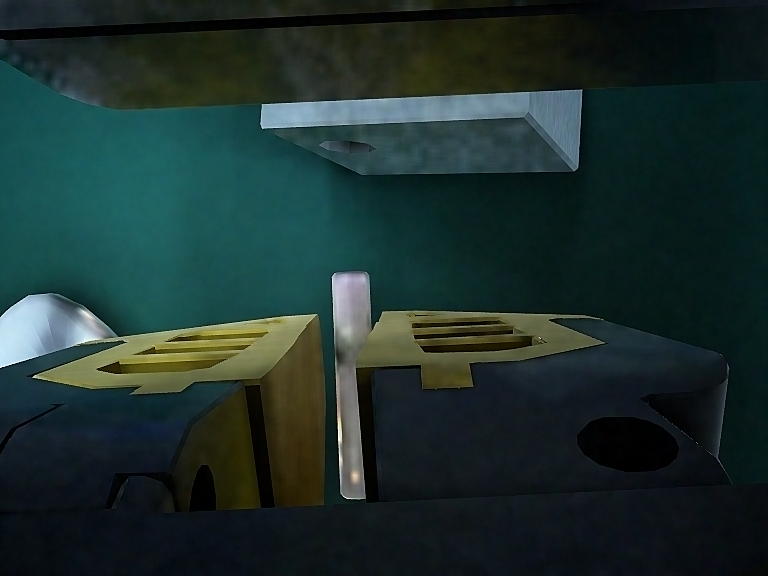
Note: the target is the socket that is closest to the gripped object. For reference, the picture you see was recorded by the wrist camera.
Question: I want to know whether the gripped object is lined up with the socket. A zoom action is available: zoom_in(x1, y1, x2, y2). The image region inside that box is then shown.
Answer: zoom_in(170, 50, 590, 470)
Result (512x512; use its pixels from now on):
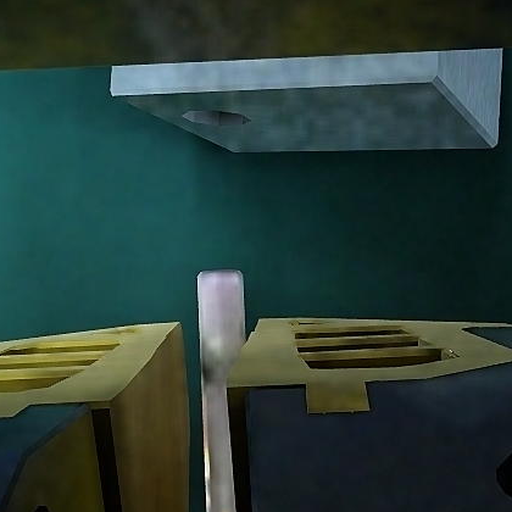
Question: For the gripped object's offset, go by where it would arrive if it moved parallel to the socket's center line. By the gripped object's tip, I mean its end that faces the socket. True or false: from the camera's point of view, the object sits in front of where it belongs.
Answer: True
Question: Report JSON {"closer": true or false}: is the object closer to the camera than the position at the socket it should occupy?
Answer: {"closer": true}
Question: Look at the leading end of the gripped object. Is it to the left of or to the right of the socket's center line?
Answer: right
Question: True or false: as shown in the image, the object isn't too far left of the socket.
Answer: True
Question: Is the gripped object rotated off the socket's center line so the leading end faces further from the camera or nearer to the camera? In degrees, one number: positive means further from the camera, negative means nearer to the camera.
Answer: 1
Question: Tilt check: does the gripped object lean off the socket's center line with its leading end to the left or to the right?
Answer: left
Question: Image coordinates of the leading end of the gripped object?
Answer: (219, 271)
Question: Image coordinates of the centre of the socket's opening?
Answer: (216, 118)
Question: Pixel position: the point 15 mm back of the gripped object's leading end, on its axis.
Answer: (225, 394)
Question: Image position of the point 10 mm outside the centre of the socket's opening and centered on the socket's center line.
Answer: (211, 197)
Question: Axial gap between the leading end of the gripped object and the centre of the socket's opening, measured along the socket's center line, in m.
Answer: 0.0192 m
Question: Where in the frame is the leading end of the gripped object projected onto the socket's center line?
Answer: (206, 271)
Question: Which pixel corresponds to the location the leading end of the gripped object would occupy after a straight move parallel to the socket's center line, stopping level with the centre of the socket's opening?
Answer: (230, 116)
